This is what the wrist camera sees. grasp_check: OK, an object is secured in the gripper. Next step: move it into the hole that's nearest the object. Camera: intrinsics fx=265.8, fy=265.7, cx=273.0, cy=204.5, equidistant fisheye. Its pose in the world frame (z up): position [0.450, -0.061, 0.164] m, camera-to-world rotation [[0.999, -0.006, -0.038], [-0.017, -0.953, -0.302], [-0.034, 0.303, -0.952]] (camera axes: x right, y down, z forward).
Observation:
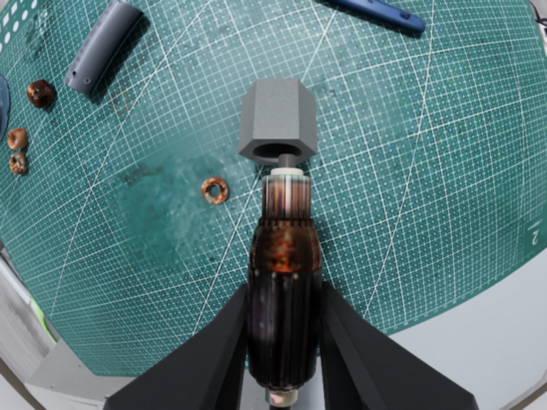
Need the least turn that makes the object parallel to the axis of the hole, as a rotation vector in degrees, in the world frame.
[-9, 0, 0]

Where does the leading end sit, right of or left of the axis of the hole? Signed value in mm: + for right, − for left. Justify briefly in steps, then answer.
Leading end at (287,155), hole at (277,153)
Gap along the axis ≈ 2.5 mm
Pushed straight in, it lands at (287,149)
Its miss has a component of 9.6 px right
Scale that way ≈ 2.45 px/mm
Offset = 9.6 / 2.45 = 3.9 mm
Final answer: 3.9

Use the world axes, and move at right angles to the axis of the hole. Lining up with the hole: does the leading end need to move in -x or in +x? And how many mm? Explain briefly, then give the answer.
Move right ≈ -3.9 mm, along [1.00, -0.02, 0.00]
Move away from the camera ≈ 4.4 mm, along [-0.01, -0.48, -0.88]
x: -3.9 × 1.0 + 4.4 × -0.01 = -3.9 mm
Final answer: -x, 3.9 mm

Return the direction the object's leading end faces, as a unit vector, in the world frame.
[0.02, 0.94, -0.33]

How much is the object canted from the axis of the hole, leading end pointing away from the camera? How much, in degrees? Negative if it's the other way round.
-9

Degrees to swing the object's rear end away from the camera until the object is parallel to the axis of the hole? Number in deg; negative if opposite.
-9

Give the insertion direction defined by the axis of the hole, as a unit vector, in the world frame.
[0.02, 0.88, -0.48]

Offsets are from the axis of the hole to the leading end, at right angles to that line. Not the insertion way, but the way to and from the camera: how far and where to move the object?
4.4 mm farther from the camera
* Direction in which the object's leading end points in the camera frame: [0.02, -1.00, 0.03]
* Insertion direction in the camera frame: [0.02, -0.98, 0.19]
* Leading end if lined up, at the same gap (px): (277,159)
